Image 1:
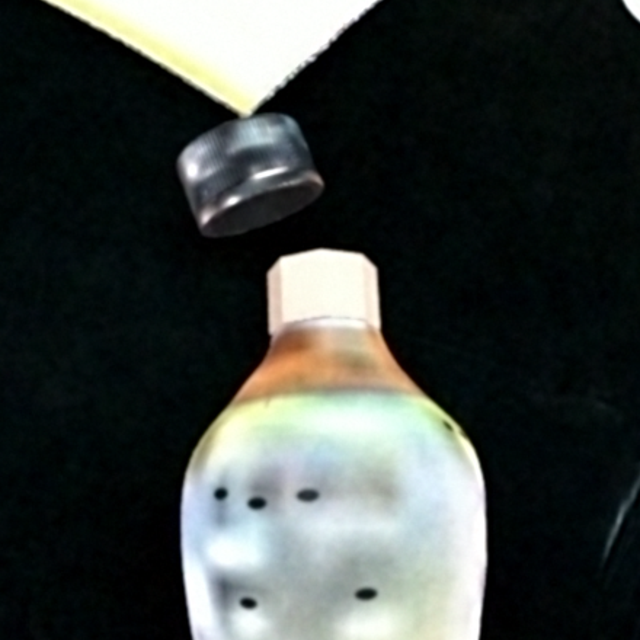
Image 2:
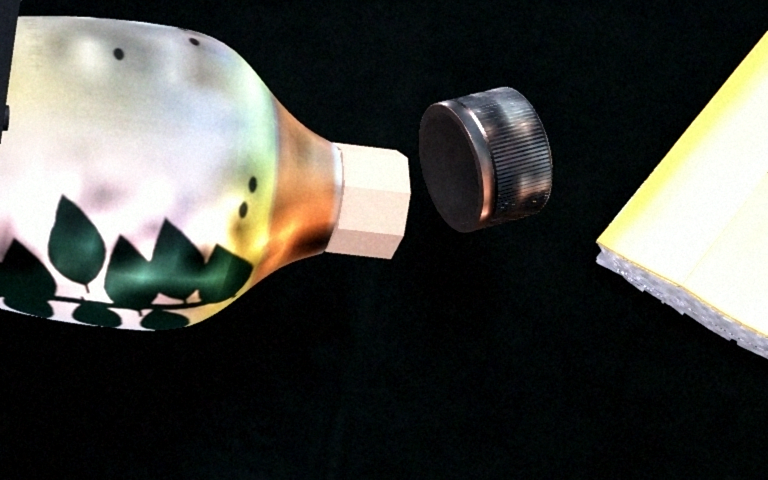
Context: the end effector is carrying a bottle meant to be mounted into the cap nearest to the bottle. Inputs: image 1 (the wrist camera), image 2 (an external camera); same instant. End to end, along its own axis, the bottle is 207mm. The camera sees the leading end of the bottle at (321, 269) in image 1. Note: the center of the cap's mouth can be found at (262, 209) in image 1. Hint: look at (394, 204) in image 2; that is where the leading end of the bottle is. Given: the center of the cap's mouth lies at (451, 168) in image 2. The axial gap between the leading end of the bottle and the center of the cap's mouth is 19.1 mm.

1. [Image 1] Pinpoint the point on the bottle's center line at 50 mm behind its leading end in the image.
(331, 480)
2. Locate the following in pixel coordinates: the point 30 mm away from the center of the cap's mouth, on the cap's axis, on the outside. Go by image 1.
(306, 323)
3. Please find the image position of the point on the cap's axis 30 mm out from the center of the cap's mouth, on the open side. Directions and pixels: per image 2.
(335, 199)
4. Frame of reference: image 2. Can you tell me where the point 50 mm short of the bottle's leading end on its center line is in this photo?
(178, 181)
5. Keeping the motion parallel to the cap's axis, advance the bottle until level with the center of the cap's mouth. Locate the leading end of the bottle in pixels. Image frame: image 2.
(467, 184)
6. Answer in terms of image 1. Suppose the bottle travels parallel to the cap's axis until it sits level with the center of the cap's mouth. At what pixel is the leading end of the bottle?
(293, 197)
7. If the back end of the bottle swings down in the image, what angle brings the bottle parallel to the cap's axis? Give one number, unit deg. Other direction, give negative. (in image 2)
20
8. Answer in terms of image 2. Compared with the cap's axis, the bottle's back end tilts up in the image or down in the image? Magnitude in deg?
Up, 20 degrees
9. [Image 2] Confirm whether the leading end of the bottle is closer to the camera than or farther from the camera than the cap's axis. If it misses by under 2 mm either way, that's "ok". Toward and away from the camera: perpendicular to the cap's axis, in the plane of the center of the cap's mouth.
Closer
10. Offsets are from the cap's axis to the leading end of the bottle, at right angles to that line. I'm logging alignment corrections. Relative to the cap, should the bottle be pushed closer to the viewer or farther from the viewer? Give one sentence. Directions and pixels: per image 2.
It should be pushed farther from the viewer.
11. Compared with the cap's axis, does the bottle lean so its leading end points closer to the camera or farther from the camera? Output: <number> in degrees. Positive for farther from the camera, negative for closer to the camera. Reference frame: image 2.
-7
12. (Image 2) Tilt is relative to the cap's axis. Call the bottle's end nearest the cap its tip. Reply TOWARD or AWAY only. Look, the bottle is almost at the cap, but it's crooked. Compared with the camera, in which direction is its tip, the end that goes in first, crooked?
TOWARD
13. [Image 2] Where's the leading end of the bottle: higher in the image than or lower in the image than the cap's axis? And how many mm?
Lower, 5 mm
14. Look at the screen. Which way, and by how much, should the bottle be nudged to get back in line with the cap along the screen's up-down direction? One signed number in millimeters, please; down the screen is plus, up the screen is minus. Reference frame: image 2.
-5 mm
